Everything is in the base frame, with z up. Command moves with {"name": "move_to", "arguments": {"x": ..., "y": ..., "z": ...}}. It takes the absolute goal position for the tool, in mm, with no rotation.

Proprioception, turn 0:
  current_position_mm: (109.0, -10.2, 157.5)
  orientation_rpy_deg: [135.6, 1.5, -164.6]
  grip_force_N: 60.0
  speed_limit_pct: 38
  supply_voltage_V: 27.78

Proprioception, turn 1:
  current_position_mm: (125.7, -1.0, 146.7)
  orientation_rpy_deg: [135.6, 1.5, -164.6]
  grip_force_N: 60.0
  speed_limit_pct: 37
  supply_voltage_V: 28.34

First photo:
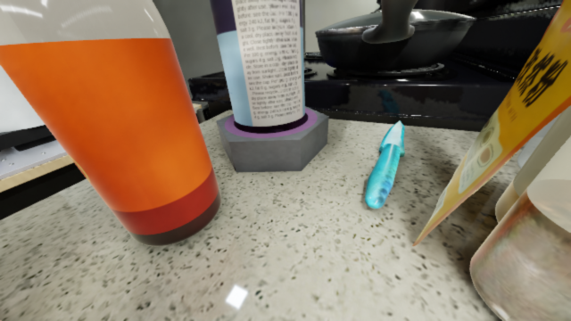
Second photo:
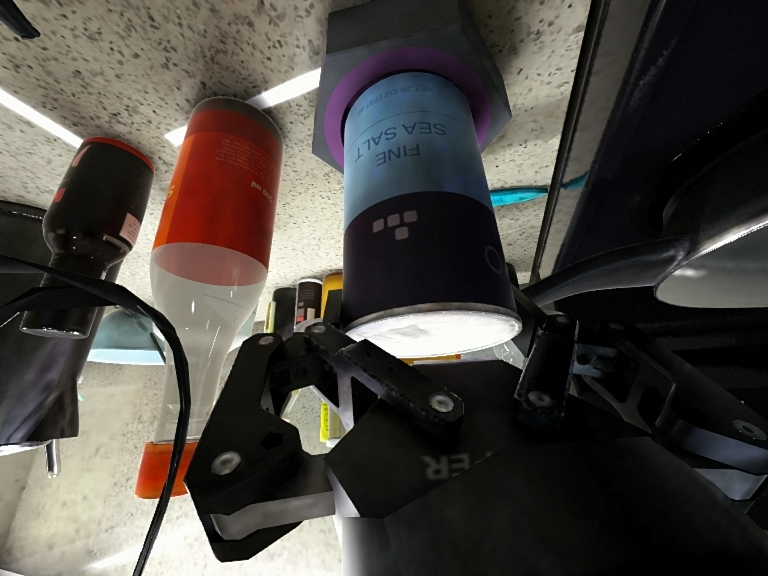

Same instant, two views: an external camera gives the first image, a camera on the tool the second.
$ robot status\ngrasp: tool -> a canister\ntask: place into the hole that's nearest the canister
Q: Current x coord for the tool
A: 125.7
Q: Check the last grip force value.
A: 60.0 N
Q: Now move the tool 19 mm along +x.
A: {"name": "move_to", "arguments": {"x": 144.7, "y": -1.0, "z": 146.7}}
